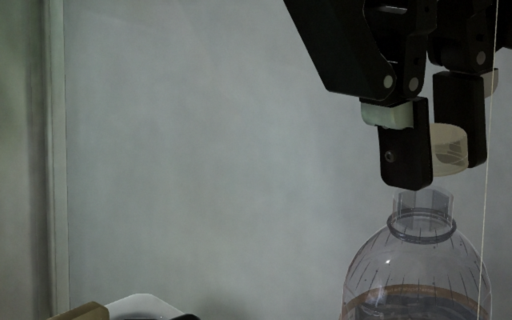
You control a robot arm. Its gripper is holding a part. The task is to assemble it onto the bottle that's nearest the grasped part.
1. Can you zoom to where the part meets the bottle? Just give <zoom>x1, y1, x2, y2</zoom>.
<zoom>360, 100, 480, 220</zoom>
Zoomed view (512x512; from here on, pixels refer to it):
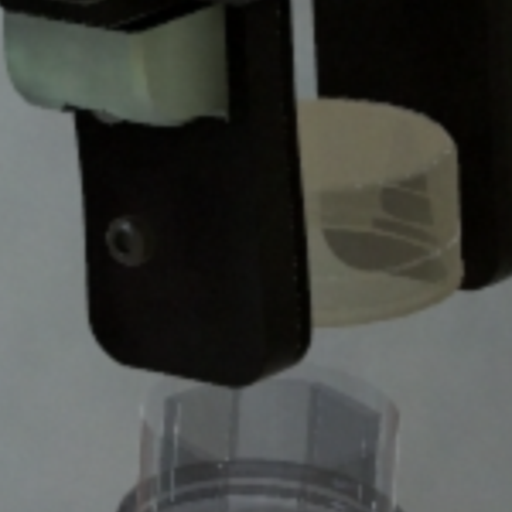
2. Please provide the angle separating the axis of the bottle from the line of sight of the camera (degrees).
64.1°
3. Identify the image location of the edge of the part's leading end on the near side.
(311, 328)
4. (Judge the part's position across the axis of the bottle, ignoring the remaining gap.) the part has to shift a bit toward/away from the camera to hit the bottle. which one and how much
away, 2.4 mm
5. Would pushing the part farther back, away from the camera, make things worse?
No
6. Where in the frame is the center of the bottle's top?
(270, 424)
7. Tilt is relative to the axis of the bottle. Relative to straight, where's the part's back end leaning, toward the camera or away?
It's leaning away from the camera.
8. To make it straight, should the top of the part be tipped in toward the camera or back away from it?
It should be tipped 4.0 degrees in toward the camera.
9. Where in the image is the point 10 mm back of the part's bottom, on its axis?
(314, 175)
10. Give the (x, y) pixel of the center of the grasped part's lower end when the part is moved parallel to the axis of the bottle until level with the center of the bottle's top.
(304, 437)
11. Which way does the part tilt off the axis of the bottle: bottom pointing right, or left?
right
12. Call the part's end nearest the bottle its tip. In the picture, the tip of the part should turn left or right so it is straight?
left
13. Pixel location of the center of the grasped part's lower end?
(315, 275)
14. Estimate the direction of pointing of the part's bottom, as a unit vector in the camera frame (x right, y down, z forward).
[0.04, 0.94, 0.35]
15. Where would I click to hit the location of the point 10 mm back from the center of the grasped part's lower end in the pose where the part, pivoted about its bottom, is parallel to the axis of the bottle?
(321, 178)
